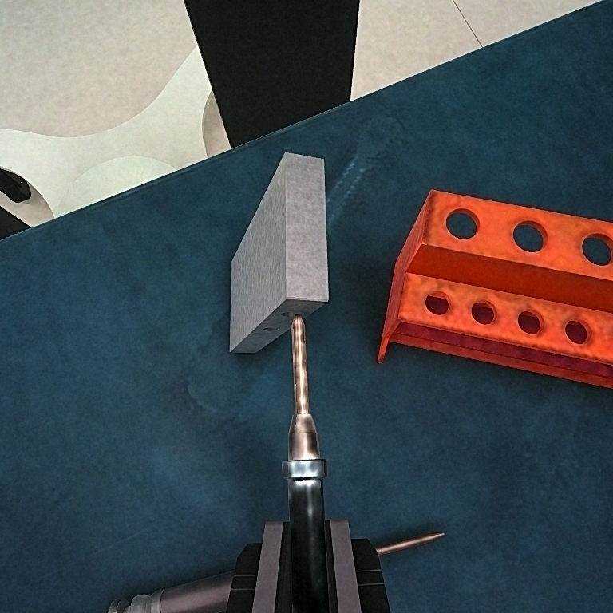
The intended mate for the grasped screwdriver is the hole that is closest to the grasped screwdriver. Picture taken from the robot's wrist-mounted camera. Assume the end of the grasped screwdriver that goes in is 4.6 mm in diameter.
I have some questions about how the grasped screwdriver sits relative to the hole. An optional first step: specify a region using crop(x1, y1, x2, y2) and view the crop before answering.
crop(240, 290, 360, 410)
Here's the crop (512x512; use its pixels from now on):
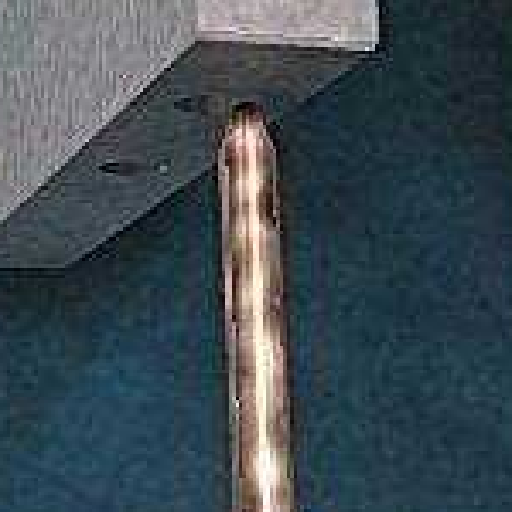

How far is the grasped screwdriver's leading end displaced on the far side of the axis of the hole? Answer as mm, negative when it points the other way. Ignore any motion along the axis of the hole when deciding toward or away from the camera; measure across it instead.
-6

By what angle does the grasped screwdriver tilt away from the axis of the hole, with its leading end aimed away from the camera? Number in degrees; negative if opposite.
5

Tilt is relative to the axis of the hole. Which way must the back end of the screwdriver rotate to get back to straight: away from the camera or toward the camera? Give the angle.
Away from the camera, 5°

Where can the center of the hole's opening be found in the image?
(211, 104)

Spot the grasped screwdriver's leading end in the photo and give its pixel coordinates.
(245, 106)

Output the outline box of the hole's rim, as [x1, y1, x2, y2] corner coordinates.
[173, 95, 249, 114]

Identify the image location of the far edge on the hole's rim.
(211, 114)

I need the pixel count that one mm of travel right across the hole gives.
11.8

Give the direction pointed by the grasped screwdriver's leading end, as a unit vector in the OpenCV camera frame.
[-0.05, -0.94, 0.34]

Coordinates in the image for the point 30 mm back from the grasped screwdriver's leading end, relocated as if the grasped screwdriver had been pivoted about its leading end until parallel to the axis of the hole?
(250, 480)

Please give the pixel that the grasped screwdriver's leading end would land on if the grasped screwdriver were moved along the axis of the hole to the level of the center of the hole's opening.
(244, 86)

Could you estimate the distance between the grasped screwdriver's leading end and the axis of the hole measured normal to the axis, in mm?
7 mm
